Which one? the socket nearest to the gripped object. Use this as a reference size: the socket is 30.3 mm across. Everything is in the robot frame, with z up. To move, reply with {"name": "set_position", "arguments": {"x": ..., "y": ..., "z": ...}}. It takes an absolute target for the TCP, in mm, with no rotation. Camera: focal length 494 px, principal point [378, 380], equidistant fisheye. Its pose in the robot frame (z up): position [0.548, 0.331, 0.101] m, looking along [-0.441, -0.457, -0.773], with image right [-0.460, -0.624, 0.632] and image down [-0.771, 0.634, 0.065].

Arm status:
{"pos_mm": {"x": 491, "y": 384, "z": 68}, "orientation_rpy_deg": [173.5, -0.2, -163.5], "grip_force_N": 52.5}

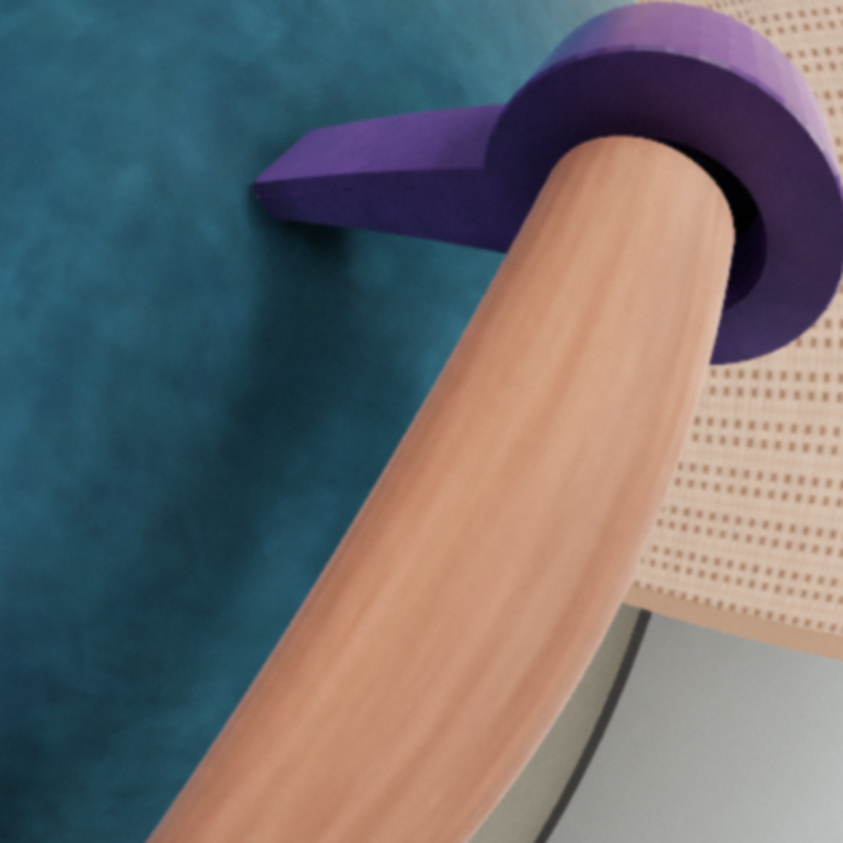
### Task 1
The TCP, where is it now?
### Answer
{"x": 491, "y": 384, "z": 68}

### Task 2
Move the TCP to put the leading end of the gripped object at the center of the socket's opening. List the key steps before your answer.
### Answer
Now at {"x": 491, "y": 384, "z": 68}
Move by {"x": -5, "y": -2, "z": 0}
x: 491 - 5 = 486
y: 384 - 2 = 382
z: 68 + 0 = 68
Answer: {"name": "set_position", "arguments": {"x": 486, "y": 382, "z": 68}}

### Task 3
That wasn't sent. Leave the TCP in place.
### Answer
{"name": "set_position", "arguments": {"x": 491, "y": 384, "z": 68}}
